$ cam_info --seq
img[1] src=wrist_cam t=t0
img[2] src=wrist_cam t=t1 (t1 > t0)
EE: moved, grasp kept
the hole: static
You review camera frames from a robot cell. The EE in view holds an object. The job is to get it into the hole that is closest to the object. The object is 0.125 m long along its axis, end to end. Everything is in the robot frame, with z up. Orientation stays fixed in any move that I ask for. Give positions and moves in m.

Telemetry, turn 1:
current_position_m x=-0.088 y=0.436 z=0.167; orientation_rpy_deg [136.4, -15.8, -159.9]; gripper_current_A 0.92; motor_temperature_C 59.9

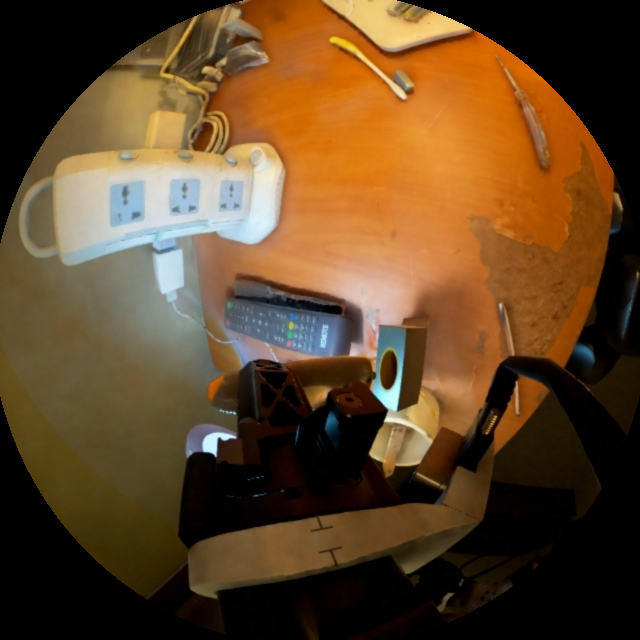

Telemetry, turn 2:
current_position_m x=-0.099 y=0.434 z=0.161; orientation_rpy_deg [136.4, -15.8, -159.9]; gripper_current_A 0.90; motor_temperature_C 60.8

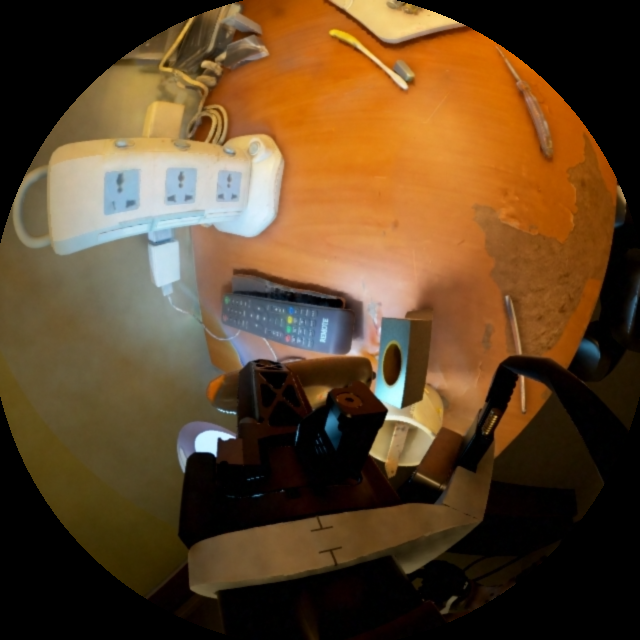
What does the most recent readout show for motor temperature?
60.8 C
